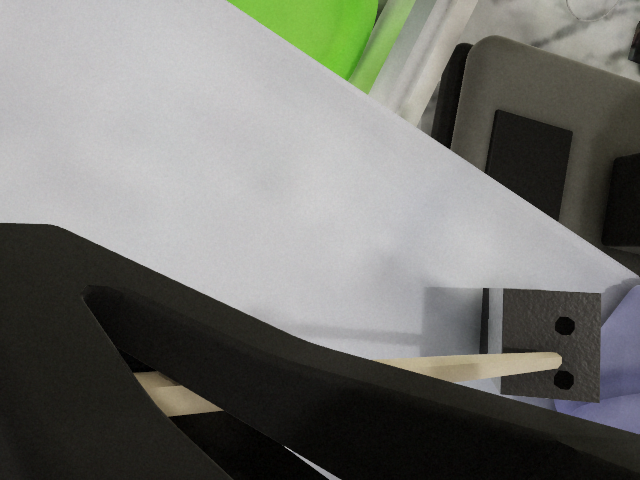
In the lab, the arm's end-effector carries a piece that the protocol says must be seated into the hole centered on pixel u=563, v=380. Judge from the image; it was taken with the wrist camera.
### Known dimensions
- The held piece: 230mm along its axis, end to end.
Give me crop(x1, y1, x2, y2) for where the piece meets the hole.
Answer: crop(490, 290, 610, 410)
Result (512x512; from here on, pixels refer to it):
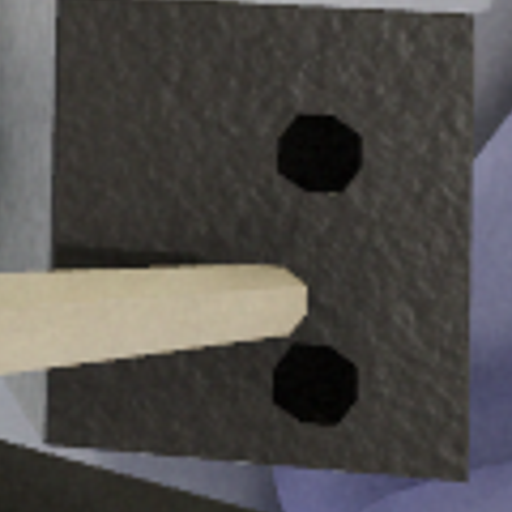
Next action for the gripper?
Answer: Swing the piece's back end 23° to the right and 5° toward the bottom of the picture, pivoting on its leading end. Move the piece 4.6 mm to the right and 8.3 mm toward the bottom of the picture. Then push it straight in.
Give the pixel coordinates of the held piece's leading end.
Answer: (274, 299)
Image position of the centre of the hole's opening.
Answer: (315, 384)
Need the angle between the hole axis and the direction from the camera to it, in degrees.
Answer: 14
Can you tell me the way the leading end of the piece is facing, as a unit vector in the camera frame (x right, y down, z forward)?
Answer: [0.56, 0.15, 0.81]
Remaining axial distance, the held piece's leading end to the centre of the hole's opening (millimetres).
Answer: Unclear when looking along the axis: roughly 0 to 16 mm. A side view would help.
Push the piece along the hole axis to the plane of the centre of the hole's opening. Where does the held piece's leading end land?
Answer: (257, 289)
